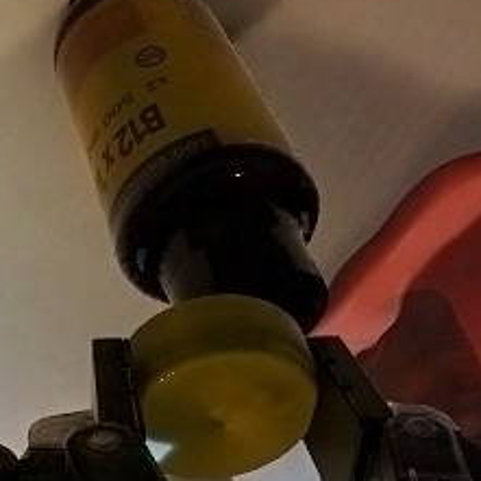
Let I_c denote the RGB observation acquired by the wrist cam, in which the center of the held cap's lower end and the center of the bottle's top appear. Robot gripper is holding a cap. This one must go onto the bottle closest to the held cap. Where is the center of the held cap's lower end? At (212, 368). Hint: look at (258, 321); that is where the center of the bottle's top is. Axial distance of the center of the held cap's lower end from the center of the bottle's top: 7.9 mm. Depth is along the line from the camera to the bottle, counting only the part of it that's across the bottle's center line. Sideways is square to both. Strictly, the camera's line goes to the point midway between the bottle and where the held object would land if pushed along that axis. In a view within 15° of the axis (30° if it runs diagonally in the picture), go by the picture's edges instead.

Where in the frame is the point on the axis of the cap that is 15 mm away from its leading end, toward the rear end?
(223, 423)
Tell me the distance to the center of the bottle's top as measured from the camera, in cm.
18.1 cm
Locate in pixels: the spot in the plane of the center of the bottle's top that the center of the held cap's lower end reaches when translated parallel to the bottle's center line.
(201, 338)
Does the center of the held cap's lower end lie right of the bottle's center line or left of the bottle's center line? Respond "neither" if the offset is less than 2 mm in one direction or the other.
left
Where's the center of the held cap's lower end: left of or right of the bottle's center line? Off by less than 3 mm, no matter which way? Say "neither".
left
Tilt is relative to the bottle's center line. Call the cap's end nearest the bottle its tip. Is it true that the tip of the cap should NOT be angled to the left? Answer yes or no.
no
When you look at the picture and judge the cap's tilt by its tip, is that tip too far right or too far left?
The tip is too far right.
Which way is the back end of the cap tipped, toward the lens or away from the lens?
Toward the lens
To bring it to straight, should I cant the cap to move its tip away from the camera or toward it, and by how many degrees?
Tip toward the camera, 13.5°
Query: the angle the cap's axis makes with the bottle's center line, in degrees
14.1 deg
